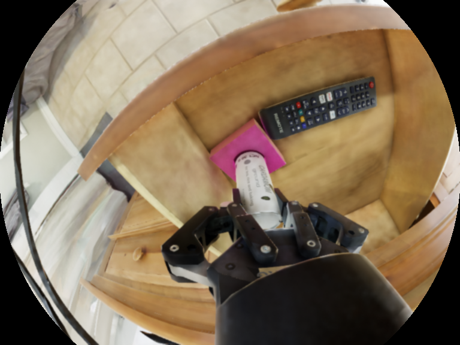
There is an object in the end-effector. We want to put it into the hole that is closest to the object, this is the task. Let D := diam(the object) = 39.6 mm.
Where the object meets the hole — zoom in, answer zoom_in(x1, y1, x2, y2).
zoom_in(190, 110, 330, 250)
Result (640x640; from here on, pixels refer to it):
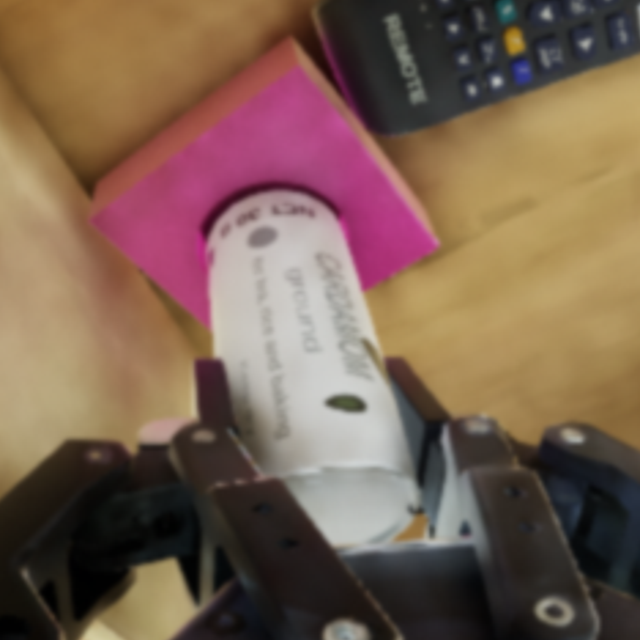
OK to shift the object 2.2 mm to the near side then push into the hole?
Not yet. That move goes the wrong way. Swing the object's rear end 3° left, pivoting on its leading end. Shift the object 2.2 mm to the far side. Then slide it straight in.
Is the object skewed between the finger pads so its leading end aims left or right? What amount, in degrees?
1° left
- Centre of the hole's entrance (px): (273, 246)
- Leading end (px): (274, 246)
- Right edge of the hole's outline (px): (348, 238)
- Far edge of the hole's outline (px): (279, 304)
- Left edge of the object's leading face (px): (207, 256)
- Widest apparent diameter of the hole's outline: 152 px
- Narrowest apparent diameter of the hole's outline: 122 px
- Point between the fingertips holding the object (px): (299, 392)
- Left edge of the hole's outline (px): (197, 255)
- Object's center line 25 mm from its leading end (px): (286, 305)
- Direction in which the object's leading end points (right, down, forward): [-0.03, -0.65, 0.76]
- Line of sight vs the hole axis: 37°
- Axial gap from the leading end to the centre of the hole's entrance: 2.9 mm
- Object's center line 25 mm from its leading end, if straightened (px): (281, 304)
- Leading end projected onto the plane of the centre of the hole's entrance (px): (274, 240)
